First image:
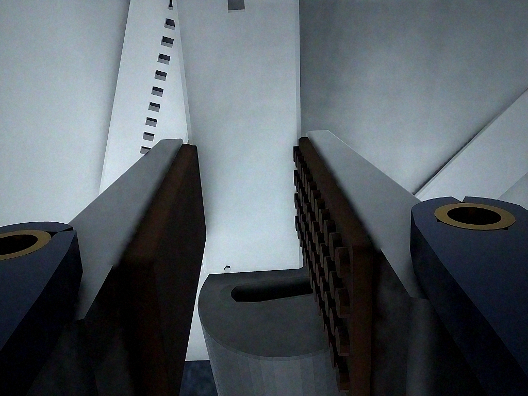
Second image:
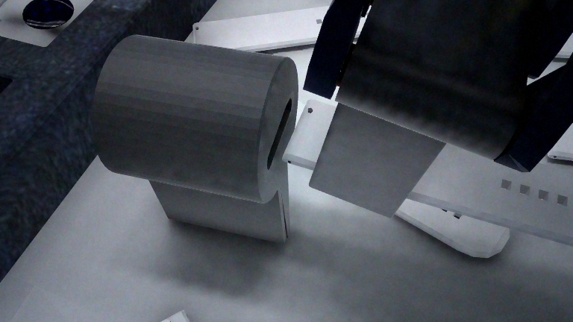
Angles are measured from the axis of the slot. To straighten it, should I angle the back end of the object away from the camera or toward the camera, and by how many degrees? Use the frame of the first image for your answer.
Toward the camera, 4 degrees
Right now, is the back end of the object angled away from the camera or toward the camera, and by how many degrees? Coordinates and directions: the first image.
Away from the camera, 4 degrees
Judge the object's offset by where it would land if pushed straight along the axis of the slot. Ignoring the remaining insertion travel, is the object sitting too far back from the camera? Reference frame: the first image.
Yes.
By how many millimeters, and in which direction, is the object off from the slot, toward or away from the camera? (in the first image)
5.3 mm away from the camera
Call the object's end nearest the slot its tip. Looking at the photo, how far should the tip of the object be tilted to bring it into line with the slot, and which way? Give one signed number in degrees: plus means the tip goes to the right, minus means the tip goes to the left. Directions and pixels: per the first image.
4°
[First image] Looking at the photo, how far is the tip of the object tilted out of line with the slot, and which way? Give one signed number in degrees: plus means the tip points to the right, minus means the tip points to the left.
-4°
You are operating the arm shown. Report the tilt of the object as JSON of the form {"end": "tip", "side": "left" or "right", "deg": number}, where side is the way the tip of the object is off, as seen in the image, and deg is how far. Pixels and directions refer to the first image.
{"end": "tip", "side": "left", "deg": 4}
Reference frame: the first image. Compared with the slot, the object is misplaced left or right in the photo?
Left
